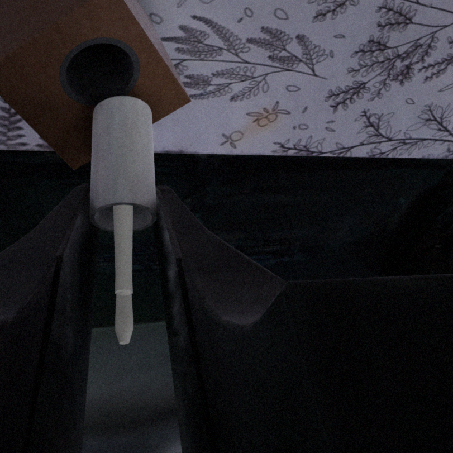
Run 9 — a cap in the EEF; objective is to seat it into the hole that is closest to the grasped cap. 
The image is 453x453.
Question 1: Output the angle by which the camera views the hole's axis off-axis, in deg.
35

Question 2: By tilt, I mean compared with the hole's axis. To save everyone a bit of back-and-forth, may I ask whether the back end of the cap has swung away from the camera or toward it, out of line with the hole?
Away

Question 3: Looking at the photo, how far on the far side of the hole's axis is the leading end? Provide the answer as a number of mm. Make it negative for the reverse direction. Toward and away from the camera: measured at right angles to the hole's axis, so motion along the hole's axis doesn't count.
9.9

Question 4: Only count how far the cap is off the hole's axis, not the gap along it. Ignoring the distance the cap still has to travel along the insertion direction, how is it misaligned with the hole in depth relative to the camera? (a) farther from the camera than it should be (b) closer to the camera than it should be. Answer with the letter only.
a

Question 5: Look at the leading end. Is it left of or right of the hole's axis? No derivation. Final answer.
right

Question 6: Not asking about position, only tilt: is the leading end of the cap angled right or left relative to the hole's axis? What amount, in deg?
14 degrees right

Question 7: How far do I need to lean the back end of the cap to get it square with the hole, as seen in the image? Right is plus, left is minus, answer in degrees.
14°

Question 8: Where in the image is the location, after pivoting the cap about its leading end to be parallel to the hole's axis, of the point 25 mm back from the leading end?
[144, 178]

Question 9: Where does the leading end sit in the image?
[122, 112]

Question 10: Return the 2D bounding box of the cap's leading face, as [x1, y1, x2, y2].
[93, 93, 151, 129]

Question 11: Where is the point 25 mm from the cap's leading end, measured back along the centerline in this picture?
[123, 197]

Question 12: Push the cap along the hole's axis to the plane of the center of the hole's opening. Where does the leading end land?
[117, 98]

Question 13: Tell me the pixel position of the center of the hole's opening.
[100, 73]
